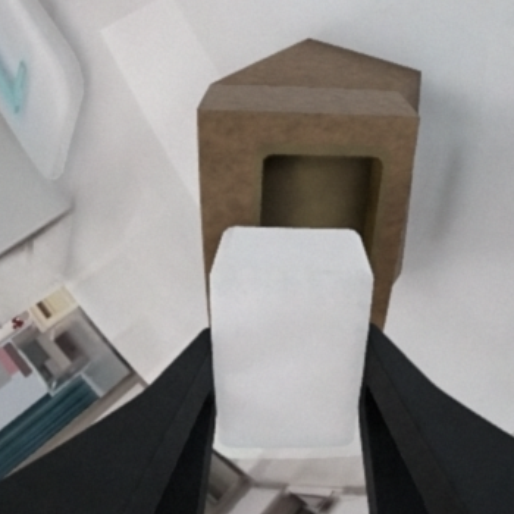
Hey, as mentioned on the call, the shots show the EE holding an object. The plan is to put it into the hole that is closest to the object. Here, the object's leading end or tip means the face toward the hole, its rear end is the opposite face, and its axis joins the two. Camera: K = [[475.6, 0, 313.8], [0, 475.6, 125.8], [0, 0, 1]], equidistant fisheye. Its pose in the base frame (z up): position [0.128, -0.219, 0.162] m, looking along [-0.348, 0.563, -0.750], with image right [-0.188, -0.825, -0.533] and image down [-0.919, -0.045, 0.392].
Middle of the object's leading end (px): (287, 319)
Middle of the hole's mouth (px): (315, 238)
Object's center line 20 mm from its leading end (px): (286, 368)
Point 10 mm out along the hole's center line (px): (318, 257)
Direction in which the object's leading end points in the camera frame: [-0.05, -0.18, 0.98]
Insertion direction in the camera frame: [-0.07, -0.34, 0.94]
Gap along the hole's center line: 31.4 mm
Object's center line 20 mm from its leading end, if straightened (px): (289, 377)
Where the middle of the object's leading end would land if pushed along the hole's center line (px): (284, 251)
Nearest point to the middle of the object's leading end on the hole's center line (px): (324, 305)

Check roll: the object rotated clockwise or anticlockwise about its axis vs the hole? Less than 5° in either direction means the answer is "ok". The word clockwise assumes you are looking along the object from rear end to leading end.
ok

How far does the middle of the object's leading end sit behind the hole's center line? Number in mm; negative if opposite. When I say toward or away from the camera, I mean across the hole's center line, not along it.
+4.2

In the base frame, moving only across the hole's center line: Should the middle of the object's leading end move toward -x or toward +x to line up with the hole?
+x

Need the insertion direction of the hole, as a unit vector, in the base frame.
[0.00, 0.60, -0.80]

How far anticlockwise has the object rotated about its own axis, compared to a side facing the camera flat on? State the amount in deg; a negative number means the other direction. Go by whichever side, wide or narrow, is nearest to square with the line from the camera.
-0.6

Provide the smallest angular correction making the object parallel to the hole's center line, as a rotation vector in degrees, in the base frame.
[0, -7, -6]

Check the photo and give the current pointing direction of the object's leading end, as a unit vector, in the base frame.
[-0.16, 0.60, -0.78]

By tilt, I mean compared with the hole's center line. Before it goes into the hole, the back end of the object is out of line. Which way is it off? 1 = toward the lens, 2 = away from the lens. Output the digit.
1

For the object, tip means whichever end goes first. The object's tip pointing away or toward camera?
away

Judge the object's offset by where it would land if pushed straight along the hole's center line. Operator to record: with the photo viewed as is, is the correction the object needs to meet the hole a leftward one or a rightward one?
Rightward

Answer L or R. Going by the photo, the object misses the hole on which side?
L
